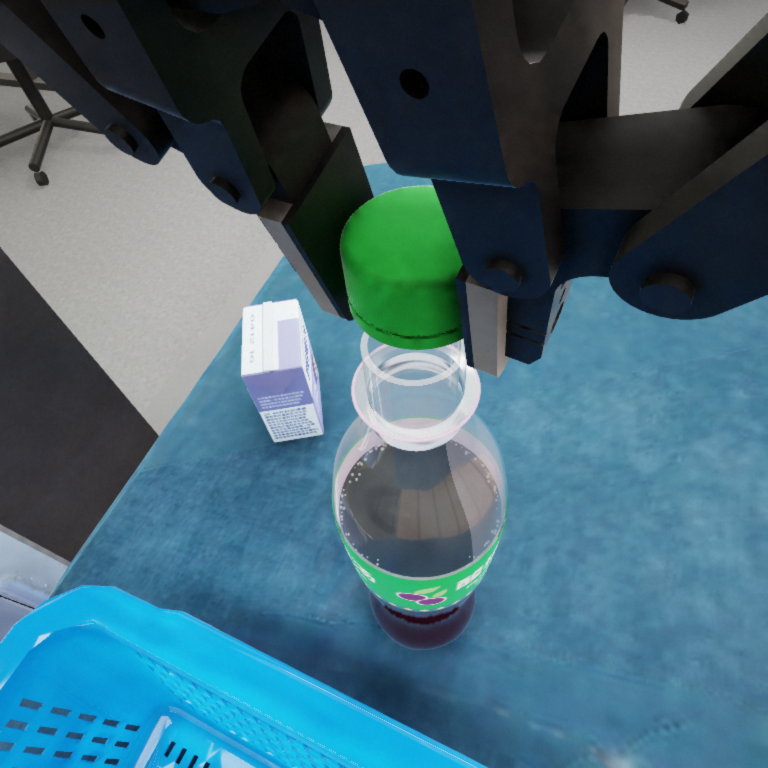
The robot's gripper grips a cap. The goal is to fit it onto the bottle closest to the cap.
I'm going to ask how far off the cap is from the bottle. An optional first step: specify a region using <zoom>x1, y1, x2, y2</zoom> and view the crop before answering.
<zoom>260, 150, 560, 450</zoom>
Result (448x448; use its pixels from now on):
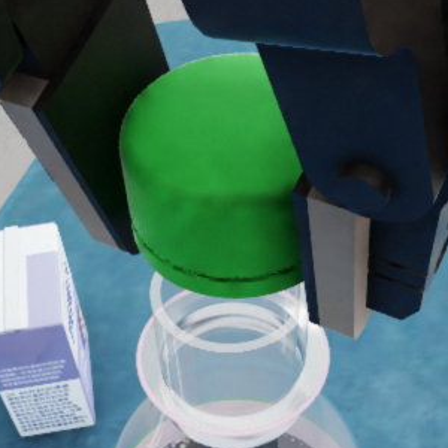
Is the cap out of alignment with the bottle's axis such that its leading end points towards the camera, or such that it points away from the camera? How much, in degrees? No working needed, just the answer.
2° away
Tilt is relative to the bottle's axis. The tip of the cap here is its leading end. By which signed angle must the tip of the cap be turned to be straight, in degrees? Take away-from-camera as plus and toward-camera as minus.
-2°
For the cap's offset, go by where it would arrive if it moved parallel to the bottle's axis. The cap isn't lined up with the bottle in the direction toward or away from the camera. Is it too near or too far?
Too far
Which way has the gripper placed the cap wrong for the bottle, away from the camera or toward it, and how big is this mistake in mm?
Away from the camera, 2.9 mm.
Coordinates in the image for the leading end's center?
[238, 215]
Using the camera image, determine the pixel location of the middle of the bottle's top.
[230, 287]
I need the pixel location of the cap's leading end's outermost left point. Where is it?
[133, 220]
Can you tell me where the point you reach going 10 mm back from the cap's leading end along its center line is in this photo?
[236, 161]
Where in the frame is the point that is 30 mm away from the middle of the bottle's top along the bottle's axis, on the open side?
[225, 124]
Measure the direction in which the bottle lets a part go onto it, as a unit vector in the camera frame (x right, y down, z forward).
[0.07, 0.59, 0.80]
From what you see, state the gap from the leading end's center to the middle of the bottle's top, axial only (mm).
12.3
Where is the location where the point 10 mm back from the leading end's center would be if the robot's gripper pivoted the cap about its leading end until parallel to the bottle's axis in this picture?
[238, 159]
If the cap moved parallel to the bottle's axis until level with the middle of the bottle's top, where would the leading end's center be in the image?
[239, 273]
